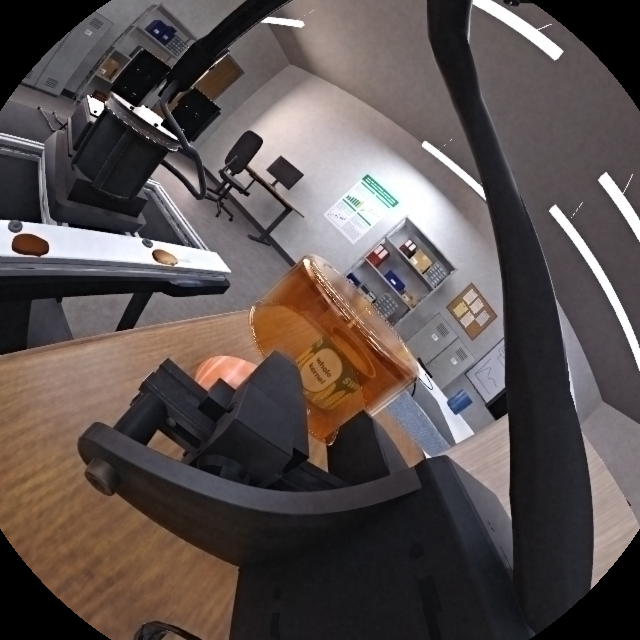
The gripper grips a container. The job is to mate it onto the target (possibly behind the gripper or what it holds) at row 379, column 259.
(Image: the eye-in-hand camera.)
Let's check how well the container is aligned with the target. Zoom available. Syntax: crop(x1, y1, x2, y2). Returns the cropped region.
crop(200, 240, 440, 480)
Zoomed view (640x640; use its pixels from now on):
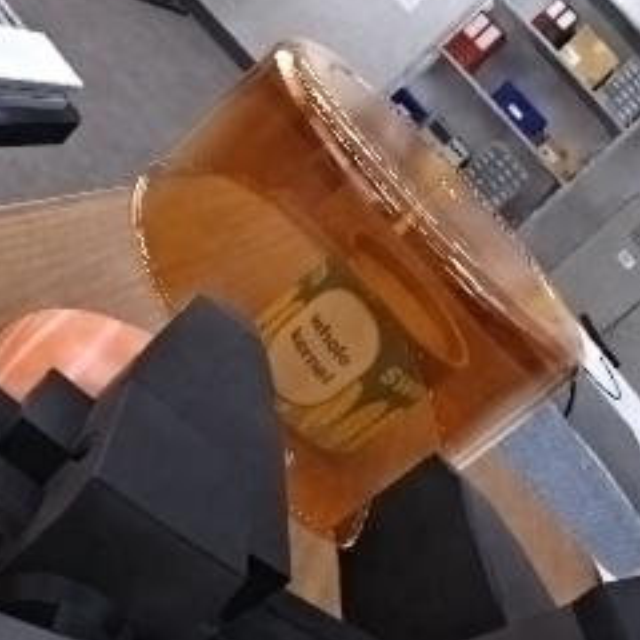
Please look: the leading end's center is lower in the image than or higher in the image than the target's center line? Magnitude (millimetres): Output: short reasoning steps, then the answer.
Leading end at (303,319), target at (159,370)
Gap along the axis ≈ 34.8 mm
Pushed straight on, it lands at (190,416)
Its miss has a component of 54.7 px down in the image
Scale that way ≈ 4.6 px/mm
Offset = 54.7 / 4.6 = 11.9 mm
Answer: 11.9 mm lower
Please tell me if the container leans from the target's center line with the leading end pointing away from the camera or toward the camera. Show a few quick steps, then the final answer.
If it were straight, the container would be seen about 69° from end-on
It's seen about 67° from end-on
Its rear end leans 69 - 67 = 2° toward the camera, so its leading end points away from the camera
Answer: away
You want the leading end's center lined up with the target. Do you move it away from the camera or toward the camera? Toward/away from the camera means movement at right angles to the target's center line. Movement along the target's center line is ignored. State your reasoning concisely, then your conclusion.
Leading end at (303,319), target at (159,370)
Gap along the axis ≈ 34.8 mm
Pushed straight on, it lands at (190,416)
Its miss has a component of 7.4 px toward the camera
Scale that way ≈ 2.48 px/mm
Offset = 7.4 / 2.48 = 3.0 mm
Answer: away
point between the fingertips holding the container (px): (302,440)
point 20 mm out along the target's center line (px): (219,316)
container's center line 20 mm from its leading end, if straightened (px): (378,254)
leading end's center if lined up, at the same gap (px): (267,271)
